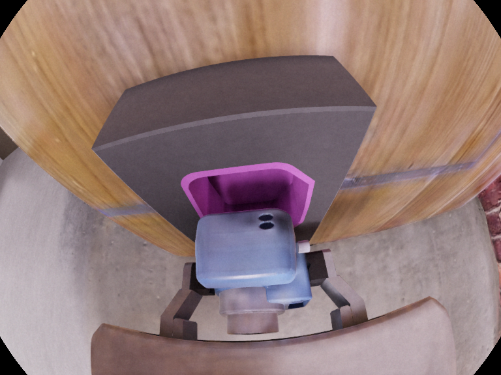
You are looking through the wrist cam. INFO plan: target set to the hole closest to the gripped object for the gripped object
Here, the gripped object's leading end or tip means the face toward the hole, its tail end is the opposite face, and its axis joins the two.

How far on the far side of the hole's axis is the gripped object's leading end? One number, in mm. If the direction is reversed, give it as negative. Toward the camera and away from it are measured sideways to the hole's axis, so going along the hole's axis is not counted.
16.0

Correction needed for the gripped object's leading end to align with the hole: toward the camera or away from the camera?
toward

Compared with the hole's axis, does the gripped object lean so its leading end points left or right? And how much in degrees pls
1° right

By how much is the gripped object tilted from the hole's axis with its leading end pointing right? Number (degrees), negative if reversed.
1

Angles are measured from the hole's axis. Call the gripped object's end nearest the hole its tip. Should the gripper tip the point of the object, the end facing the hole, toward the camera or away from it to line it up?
Toward the camera

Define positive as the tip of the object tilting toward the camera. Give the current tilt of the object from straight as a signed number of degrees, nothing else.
-12

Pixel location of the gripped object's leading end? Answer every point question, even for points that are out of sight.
[256, 248]

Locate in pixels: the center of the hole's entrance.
[254, 215]

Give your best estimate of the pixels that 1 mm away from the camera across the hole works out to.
0.7

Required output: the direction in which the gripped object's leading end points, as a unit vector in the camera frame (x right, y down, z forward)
[-0.04, -0.72, 0.69]

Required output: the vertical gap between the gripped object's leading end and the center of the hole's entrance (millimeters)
15.1

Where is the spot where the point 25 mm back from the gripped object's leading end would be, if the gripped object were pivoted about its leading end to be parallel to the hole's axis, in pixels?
[259, 289]

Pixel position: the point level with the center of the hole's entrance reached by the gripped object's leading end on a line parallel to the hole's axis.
[254, 225]
